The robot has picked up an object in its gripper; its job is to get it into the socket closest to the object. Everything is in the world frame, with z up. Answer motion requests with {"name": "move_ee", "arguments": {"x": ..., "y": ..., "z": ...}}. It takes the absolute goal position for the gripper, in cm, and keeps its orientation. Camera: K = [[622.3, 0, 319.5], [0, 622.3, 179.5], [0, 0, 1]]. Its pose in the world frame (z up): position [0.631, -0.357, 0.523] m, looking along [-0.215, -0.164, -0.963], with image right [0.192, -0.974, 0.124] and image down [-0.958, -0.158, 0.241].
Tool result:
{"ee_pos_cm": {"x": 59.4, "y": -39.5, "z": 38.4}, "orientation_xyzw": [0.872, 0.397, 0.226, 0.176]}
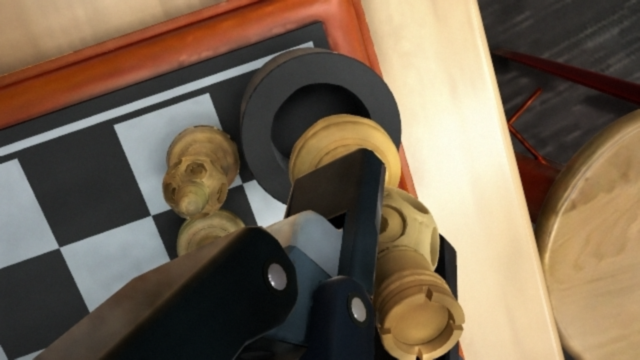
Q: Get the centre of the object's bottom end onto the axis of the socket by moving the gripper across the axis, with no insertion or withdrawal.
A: {"name": "move_ee", "arguments": {"x": 59.6, "y": -39.3, "z": 38.4}}
